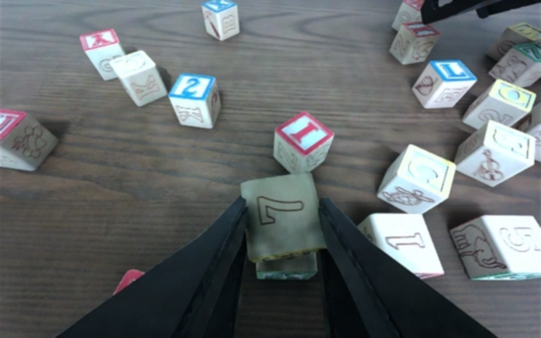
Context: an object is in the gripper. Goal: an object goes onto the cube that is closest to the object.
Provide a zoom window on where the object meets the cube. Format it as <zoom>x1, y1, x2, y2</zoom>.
<zoom>200, 170, 330, 300</zoom>
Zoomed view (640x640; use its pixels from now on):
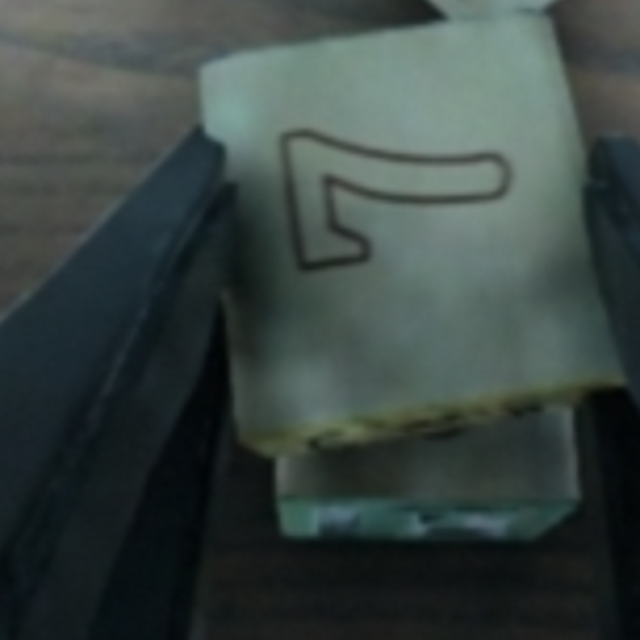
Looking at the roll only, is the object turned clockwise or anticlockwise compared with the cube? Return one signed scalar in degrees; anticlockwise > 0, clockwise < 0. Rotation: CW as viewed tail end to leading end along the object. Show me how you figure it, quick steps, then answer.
Across its leading end, its midline runs from [252, 299] to [538, 253]
Matched to the cube, that would run from [251, 275] to [541, 277]
So it's rolled about 9° anticlockwise
=> 9
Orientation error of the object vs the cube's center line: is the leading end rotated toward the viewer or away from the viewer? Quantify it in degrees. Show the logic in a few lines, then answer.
Leading end at [396, 276]
30 mm back along its center line: [407, 206]
If it were straight, that would be at [420, 155]
The difference has a component of 51.1 px toward the viewer
At about 11.73 px/mm, that's 51.1 / 11.73 = 4.4 mm
Its tail end leans asin(4.4 / 30) = 8° that way, so its leading end points away from the viewer
=> 8 degrees away
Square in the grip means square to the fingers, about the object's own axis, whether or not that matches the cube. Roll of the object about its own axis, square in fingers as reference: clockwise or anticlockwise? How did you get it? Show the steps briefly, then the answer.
Across its leading end, its midline runs from [252, 299] to [538, 253]
Square in the fingers, that would run from [251, 271] to [541, 281]
So it's rolled about 11° anticlockwise
=> Anticlockwise
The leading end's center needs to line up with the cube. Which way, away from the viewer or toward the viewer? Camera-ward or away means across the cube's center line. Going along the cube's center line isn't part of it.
Toward
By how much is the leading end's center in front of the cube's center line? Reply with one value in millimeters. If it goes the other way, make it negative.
-4.6
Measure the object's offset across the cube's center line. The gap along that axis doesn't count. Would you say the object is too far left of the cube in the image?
Yes
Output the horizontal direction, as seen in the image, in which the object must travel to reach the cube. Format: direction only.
right
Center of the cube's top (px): [426, 344]
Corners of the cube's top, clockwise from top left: [291, 203], [552, 208], [581, 505], [280, 500]
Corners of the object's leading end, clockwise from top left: [235, 157], [506, 115], [573, 407], [271, 458]
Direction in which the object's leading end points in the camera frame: [0.01, 0.41, 0.91]
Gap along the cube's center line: 4.1 mm
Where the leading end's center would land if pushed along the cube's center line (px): [393, 289]
